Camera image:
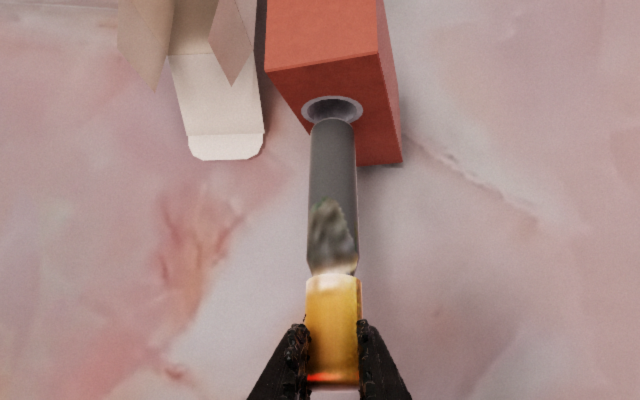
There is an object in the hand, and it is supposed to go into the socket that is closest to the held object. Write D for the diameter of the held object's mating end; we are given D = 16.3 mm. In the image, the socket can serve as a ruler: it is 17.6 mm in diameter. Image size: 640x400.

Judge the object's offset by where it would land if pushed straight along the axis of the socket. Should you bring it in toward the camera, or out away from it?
In toward the camera

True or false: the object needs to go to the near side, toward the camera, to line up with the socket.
True

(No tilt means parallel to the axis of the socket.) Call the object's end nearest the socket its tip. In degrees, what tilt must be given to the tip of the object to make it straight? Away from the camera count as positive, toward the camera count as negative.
-16°

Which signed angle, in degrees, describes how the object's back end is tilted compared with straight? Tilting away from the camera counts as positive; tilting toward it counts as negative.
-16°

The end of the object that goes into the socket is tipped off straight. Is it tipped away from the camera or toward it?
away
